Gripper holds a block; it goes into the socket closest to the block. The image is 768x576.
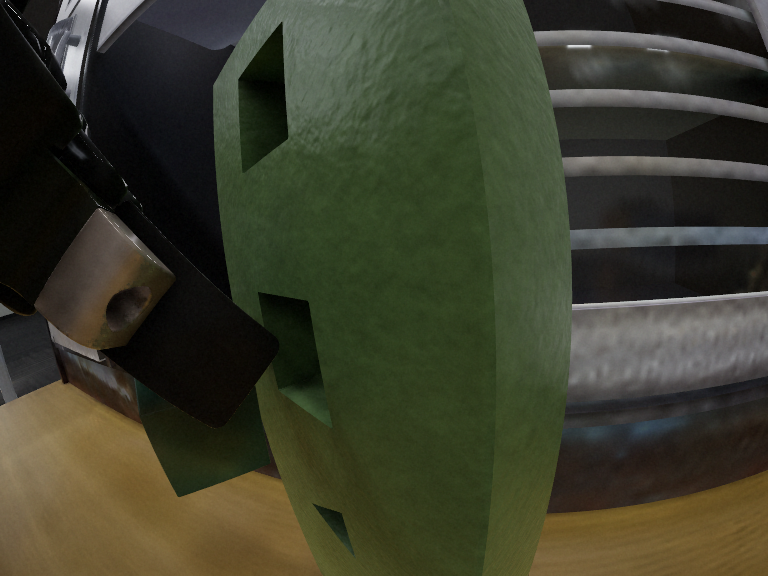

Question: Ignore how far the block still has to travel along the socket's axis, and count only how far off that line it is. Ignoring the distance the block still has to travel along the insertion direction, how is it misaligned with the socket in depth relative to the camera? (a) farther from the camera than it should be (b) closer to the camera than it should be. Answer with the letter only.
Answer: a

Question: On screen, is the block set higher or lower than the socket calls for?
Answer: lower

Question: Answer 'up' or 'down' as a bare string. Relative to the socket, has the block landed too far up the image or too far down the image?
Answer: down

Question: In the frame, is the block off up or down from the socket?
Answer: down
